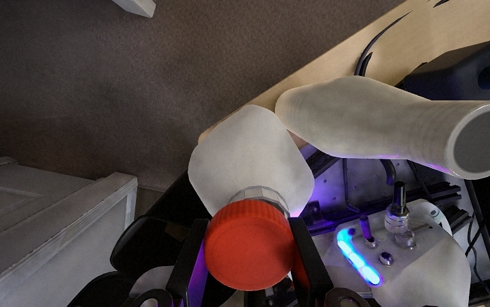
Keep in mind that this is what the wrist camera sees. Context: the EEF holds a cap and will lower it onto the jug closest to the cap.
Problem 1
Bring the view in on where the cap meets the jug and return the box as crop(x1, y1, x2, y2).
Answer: crop(190, 160, 330, 300)
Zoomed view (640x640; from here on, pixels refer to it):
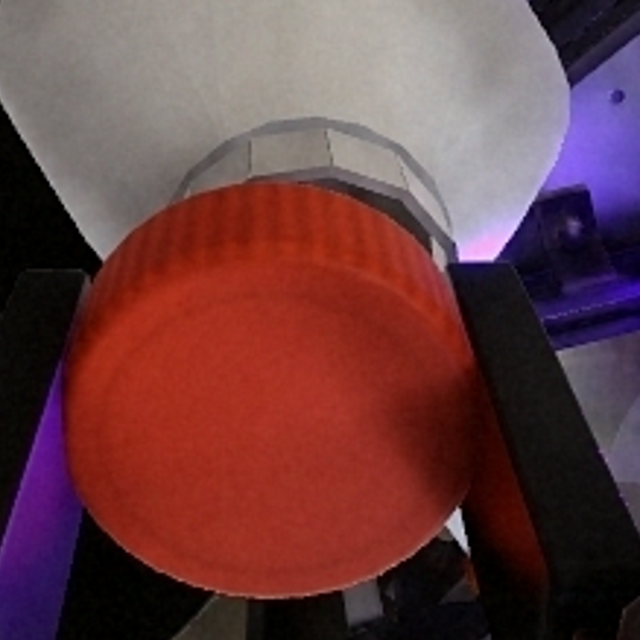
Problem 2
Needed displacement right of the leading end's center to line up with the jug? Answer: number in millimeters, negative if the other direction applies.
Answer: +5.2
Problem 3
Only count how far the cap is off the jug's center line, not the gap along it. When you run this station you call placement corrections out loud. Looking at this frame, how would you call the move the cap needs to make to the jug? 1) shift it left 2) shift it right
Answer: 2
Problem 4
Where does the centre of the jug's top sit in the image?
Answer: (313, 304)
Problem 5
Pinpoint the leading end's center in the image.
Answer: (269, 343)
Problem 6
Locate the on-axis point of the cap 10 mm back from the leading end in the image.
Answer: (270, 416)
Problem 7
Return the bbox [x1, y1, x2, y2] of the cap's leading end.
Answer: [82, 176, 458, 493]
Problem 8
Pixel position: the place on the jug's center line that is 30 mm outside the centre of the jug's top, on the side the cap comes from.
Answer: (345, 547)
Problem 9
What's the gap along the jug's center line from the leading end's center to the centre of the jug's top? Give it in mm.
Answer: 5.8 mm
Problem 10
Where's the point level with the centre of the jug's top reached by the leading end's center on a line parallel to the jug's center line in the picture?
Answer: (267, 308)
